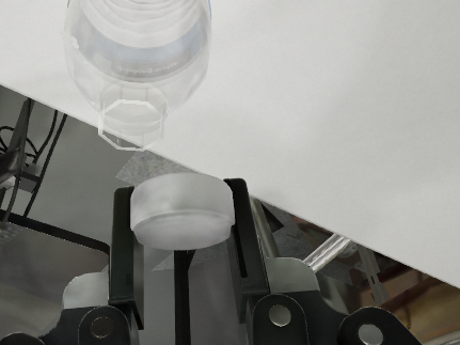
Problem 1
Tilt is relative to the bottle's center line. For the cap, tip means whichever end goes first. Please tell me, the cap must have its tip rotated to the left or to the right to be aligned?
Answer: To the right.
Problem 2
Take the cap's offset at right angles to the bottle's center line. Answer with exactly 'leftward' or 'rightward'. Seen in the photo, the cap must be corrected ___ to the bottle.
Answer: leftward
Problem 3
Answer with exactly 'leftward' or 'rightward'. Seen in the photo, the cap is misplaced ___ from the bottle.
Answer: rightward
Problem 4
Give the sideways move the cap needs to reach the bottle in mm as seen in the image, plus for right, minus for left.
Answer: -15.7 mm
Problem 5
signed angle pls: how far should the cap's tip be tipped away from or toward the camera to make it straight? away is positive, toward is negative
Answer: +12.4°
